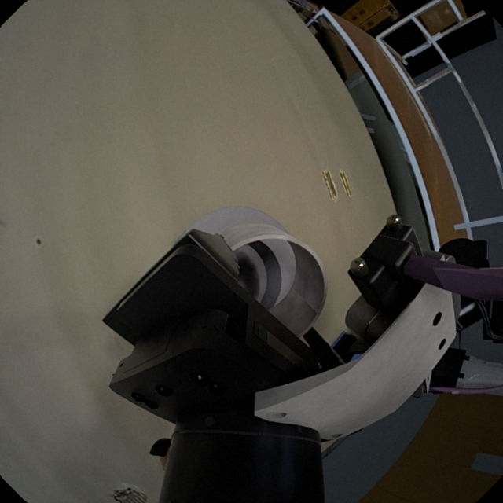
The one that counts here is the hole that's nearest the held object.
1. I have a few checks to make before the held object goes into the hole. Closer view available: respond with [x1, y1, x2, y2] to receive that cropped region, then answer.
[140, 190, 320, 370]
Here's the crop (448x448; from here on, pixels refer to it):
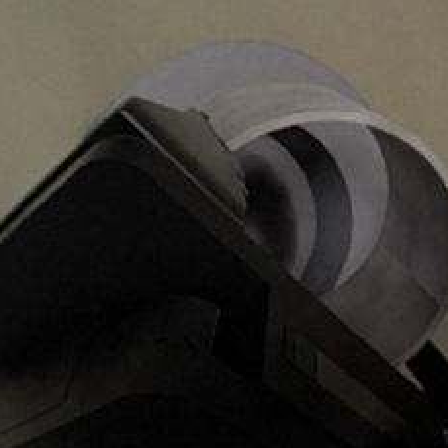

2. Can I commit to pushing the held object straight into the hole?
No. Tilt the held object's back end 22 degrees up in the image and 15 degrees away from the camera, pivoting on its leading end. Move the held object 5.1 mm down in the image and 12.3 mm away from the camera. Then slide it straight in.
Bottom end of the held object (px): (276, 206)
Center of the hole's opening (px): (264, 221)
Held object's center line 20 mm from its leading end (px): (291, 231)
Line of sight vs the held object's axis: 24 degrees
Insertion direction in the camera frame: [-0.47, 0.11, 0.88]
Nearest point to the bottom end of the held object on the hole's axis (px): (309, 221)
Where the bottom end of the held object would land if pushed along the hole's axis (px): (234, 208)
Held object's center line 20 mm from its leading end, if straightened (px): (309, 204)
